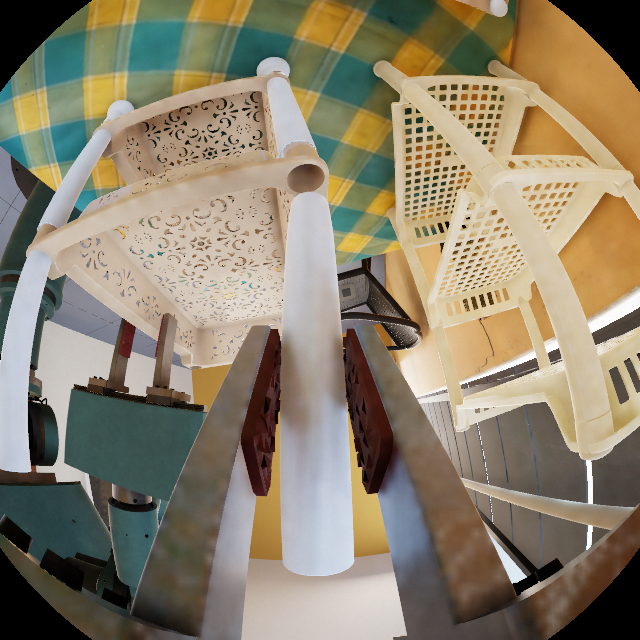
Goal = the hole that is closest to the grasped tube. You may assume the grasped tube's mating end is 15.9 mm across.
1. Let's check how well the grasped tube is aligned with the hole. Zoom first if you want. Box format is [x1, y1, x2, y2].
[190, 120, 400, 330]
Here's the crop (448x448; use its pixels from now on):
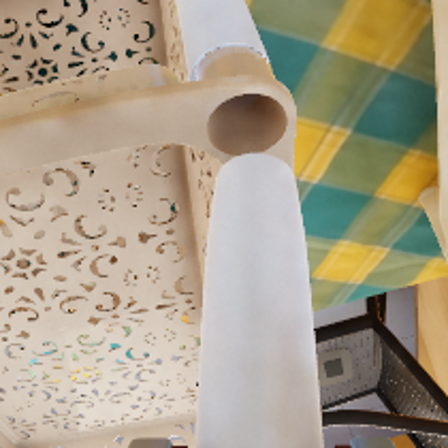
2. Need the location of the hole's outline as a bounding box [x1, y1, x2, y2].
[206, 93, 287, 155]
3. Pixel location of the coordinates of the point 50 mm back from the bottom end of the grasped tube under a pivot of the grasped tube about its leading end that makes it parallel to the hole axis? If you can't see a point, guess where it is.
(312, 422)
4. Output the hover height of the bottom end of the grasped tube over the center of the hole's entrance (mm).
13.2 mm
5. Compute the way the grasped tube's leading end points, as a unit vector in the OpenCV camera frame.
[-0.03, -0.89, 0.45]
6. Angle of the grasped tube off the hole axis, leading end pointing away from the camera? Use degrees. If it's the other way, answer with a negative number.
6
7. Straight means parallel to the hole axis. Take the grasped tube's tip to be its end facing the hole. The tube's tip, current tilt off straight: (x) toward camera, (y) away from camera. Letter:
y
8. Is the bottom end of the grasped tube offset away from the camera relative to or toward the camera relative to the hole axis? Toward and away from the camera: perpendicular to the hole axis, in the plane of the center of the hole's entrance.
away
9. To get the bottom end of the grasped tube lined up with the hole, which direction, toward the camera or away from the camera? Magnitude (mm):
toward, 3.7 mm
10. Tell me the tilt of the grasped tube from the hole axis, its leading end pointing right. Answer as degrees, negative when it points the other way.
8
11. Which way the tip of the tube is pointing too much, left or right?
It points too much to the right.
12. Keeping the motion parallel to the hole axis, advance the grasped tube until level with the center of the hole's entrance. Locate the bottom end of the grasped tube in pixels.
(245, 140)
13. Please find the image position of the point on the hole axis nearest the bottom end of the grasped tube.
(258, 167)
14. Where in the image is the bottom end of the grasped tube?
(255, 182)
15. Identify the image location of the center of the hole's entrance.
(247, 125)
